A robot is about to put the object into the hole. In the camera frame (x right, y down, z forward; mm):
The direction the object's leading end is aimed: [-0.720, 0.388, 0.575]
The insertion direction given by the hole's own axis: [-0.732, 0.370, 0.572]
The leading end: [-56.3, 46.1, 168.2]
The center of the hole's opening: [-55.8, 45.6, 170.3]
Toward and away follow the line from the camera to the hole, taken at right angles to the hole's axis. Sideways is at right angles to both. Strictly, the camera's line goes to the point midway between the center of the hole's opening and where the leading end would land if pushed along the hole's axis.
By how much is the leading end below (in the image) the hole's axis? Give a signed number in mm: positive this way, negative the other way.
1
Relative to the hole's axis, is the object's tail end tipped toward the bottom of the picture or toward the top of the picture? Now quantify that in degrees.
Up, 1°
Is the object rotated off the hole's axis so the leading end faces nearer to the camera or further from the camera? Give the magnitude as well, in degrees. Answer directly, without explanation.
0°
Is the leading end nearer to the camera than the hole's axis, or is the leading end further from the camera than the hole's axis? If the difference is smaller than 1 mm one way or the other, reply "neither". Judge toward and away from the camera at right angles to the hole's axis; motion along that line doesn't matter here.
Nearer
